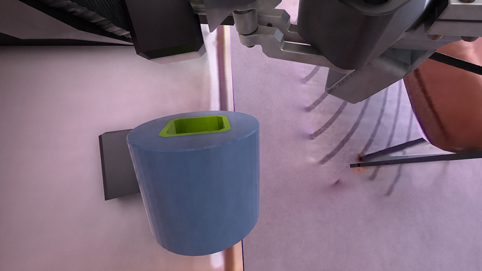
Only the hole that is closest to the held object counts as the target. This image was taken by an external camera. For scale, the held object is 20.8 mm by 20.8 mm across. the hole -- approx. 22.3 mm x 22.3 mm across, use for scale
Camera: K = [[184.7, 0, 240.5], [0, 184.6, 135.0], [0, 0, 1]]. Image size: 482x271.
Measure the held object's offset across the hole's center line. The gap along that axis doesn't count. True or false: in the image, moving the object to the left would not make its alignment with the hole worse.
False
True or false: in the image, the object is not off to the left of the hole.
False
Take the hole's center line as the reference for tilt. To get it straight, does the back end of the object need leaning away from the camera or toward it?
Toward the camera
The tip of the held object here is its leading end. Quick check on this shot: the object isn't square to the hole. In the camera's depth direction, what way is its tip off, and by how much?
Toward the camera, 5°
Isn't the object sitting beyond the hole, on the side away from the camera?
No
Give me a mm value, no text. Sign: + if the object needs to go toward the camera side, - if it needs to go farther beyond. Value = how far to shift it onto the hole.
-3.7
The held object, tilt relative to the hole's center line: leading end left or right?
Right
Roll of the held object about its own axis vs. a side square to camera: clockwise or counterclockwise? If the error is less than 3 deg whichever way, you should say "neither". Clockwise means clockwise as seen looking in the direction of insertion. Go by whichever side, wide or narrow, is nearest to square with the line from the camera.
Clockwise
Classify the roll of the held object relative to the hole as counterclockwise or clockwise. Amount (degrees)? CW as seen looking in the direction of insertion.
Clockwise, 1 deg
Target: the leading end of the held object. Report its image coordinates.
[177, 58]
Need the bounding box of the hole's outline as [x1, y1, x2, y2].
[164, 115, 225, 135]
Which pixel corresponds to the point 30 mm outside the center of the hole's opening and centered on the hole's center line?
[187, 46]
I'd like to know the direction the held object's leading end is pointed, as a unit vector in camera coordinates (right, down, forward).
[0.18, 0.94, 0.29]
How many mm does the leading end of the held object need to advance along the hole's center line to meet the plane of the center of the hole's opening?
25.8 mm
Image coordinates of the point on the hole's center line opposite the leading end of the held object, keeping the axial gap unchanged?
[188, 58]
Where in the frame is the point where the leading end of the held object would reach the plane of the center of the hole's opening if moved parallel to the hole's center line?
[187, 127]
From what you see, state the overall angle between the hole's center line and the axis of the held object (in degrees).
8 deg
